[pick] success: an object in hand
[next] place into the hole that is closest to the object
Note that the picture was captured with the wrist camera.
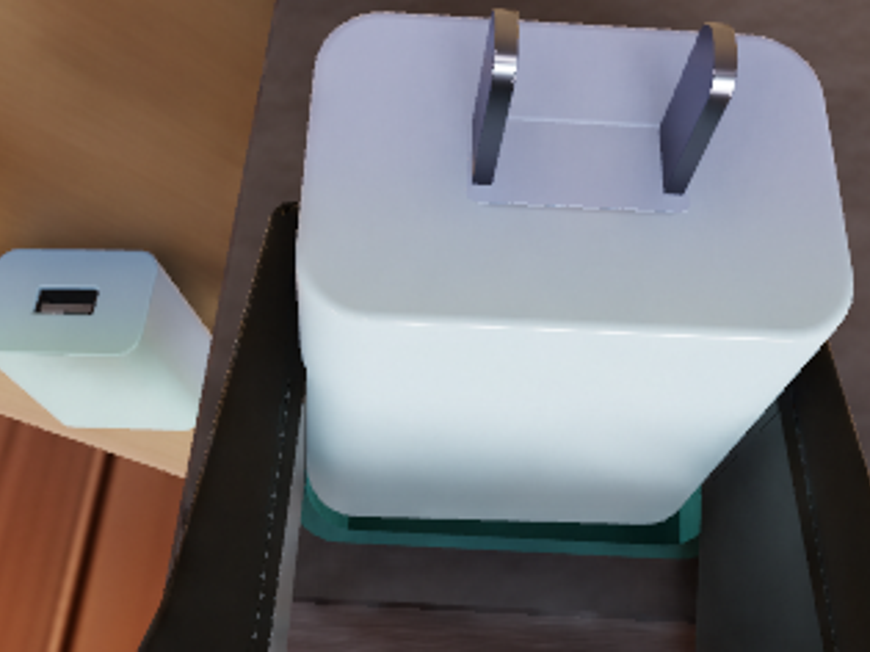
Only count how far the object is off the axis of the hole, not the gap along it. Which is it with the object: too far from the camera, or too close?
Too close to the camera, 3.8 mm.
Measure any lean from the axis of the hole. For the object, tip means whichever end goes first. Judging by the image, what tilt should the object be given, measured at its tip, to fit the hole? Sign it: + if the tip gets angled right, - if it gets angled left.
7°
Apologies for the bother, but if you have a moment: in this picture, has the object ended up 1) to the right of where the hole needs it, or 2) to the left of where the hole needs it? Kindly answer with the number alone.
2
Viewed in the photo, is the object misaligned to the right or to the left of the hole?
Left
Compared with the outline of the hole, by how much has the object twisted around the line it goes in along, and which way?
Anticlockwise, 3°.
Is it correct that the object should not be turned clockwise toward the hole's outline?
No
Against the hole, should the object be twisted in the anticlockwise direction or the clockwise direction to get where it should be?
clockwise
